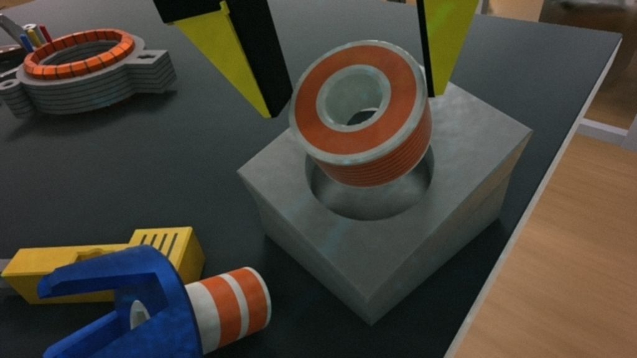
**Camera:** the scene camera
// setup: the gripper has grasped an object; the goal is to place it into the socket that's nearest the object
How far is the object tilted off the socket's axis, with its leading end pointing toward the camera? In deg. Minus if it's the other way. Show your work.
Leading end at (369, 131)
20 mm back along its center line: (355, 103)
If it were straight, that would be at (367, 95)
The difference has a component of 5.5 px toward the camera
At about 2.44 px/mm, that's 5.5 / 2.44 = 2.3 mm
Its rear end leans asin(2.3 / 20) = 7° that way, so its leading end points away from the camera
Answer: -7
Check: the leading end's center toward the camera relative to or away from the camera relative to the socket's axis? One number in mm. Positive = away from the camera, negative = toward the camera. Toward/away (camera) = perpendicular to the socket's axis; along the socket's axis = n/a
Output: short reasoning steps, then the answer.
Leading end at (369, 131), socket at (367, 161)
Gap along the axis ≈ 8.9 mm
Pushed straight in, it lands at (370, 145)
Its miss has a component of 15.6 px away from the camera
Scale that way ≈ 2.24 px/mm
Offset = 15.6 / 2.24 = 7.0 mm
Answer: +7.0
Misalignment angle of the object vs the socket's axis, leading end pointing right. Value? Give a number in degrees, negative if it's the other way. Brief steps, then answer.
Leading end at (369, 131)
20 mm back along its center line: (355, 103)
If it were straight, that would be at (367, 95)
The difference has a component of 12.7 px left
At about 3.17 px/mm, that's 12.7 / 3.17 = 4.0 mm
Its rear end leans asin(4.0 / 20) = 12° that way, so its leading end points right
Answer: +12
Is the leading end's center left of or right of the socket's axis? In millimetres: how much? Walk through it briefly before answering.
Leading end at (369, 131), socket at (367, 161)
Gap along the axis ≈ 8.9 mm
Pushed straight in, it lands at (370, 145)
Its miss has a component of 4.0 px right
Scale that way ≈ 2.68 px/mm
Offset = 4.0 / 2.68 = 1.5 mm
Answer: right, 1.5 mm
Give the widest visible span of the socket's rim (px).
129 px
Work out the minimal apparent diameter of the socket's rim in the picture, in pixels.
110 px
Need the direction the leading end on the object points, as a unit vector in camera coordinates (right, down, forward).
[0.35, 0.36, 0.87]
